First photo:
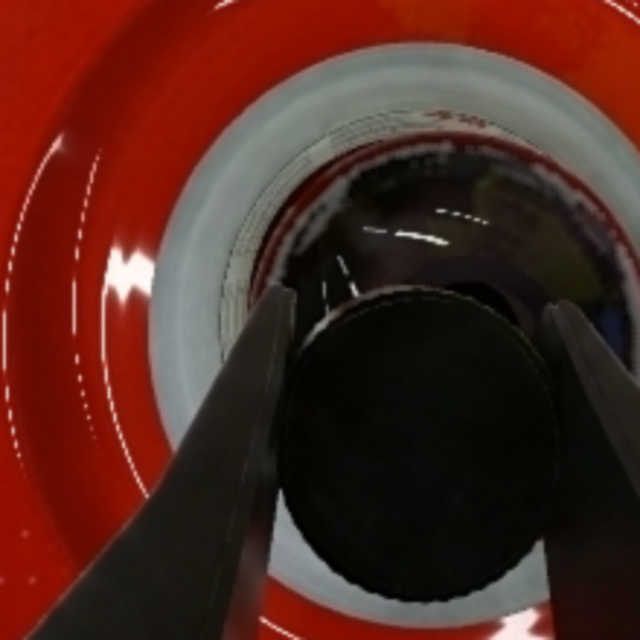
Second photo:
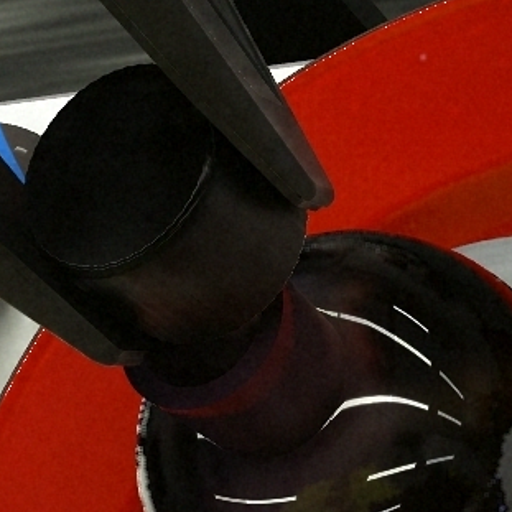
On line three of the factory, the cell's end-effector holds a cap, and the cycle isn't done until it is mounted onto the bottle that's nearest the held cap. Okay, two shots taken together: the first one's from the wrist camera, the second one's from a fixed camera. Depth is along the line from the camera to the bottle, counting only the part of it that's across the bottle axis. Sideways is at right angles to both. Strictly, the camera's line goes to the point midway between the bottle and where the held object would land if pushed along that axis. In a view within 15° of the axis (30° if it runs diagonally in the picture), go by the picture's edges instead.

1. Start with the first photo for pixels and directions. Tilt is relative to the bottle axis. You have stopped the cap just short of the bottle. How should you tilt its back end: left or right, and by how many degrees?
Left, 3°

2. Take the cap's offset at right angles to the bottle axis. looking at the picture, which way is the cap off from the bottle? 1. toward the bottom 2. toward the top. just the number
1

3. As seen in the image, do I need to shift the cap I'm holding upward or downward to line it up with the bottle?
upward

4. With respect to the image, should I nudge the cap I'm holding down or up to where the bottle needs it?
up

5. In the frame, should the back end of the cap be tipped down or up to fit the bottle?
down

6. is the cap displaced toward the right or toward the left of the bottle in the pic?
toward the left

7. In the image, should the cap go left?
No
